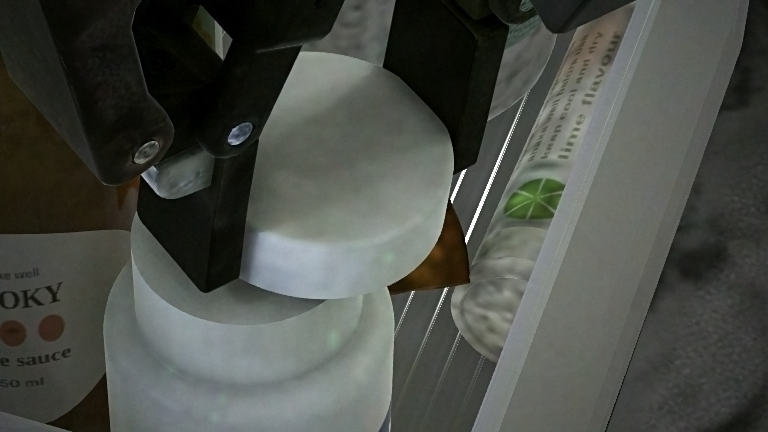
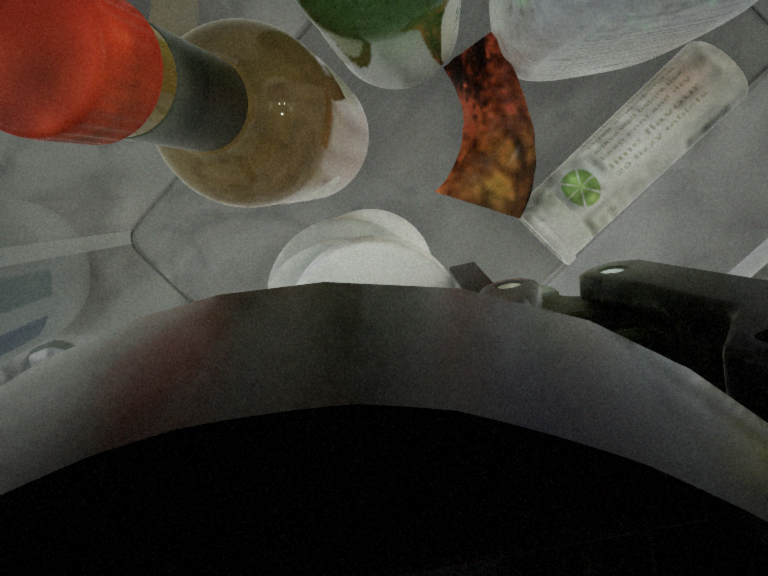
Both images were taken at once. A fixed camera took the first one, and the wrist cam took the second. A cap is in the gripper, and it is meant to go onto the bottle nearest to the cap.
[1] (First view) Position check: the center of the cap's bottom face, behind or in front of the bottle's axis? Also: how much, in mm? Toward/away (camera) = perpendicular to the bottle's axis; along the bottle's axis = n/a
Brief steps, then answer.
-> The first view: leading end at (311, 197), bottle at (246, 233)
The second view: leading end at (375, 320), bottle at (333, 316)
Let g be the gap along the axis, d the offset away from the first view's camera, and s the offset to the right in the first view
s ≈ 11.3 mm
In the first view it looks 6.0 mm out along the axis: 0.65 g + 0.76 d - 0.01 s = 6.0
In the second view it looks -6.5 mm out along the axis: 0.27 g - 0.92 d - 0.28 s = -6.5
Solving: g = 3.8 mm, d = 4.8 mm
=> Behind, 4.8 mm
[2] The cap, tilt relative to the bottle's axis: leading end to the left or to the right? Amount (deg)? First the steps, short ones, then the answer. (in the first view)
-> Leading end at (311, 197)
10 mm back along its center line: (317, 159)
If it were straight, that would be at (311, 159)
The difference has a component of 5.9 px to the right
At about 5.82 px/mm, that's 5.9 / 5.82 = 1.0 mm
Its tail end leans asin(1.0 / 10) = 6° that way, so its leading end points to the left
=> Left, 6°
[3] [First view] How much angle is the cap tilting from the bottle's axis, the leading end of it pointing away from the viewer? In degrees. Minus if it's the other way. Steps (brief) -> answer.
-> Leading end at (311, 197)
10 mm back along its center line: (317, 159)
If it were straight, that would be at (311, 159)
The difference has a component of 0.9 px away from the viewer
At about 4.34 px/mm, that's 0.9 / 4.34 = 0.2 mm
Its tail end leans asin(0.2 / 10) = 1° that way, so its leading end points toward the viewer
=> -1
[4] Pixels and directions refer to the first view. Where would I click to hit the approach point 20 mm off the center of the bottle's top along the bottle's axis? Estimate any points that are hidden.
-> (244, 157)
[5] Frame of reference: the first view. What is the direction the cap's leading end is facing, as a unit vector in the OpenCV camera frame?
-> [-0.12, 0.67, 0.74]
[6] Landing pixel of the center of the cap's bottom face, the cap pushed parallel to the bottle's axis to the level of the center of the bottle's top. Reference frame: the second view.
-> (377, 317)
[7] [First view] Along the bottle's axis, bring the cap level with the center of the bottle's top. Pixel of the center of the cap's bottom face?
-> (311, 212)
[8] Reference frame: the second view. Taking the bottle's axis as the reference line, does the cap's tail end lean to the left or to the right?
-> Right
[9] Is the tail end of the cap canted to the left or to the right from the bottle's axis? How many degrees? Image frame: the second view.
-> Right, 6°
